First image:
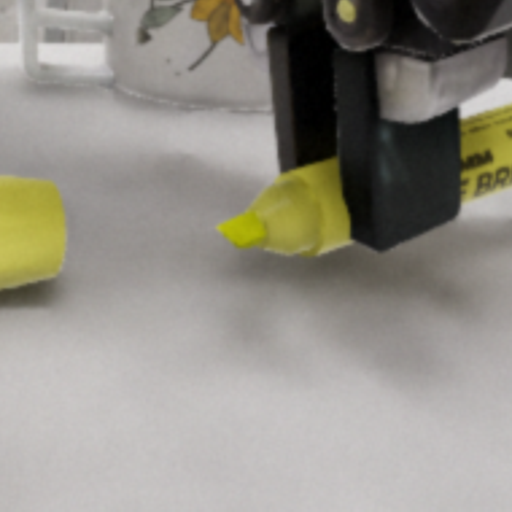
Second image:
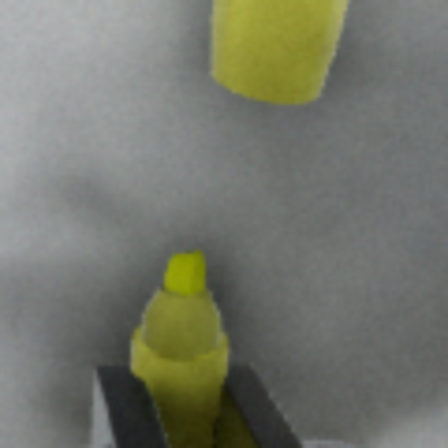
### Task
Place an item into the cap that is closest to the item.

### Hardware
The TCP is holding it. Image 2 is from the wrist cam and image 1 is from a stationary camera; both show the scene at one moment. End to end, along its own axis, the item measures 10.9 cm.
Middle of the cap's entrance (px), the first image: (51, 228)
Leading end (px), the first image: (221, 235)
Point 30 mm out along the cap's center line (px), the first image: (209, 218)
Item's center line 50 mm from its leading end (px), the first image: (430, 168)
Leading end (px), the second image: (189, 248)
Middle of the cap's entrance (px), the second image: (265, 81)
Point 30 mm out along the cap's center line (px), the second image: (229, 257)
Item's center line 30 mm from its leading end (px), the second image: (177, 414)
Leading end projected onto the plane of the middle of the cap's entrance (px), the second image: (220, 76)
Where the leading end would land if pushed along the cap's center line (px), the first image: (62, 247)

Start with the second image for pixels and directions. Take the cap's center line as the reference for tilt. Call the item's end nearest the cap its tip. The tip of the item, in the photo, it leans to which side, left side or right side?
left

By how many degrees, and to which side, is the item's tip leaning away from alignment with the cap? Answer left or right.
7.4 degrees, left

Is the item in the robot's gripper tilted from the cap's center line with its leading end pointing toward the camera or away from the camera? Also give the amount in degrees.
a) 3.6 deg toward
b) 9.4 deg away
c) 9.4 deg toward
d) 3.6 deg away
b

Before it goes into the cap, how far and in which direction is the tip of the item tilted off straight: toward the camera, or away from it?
9.4° away from the camera

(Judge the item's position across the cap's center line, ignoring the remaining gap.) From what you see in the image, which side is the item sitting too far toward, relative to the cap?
The left
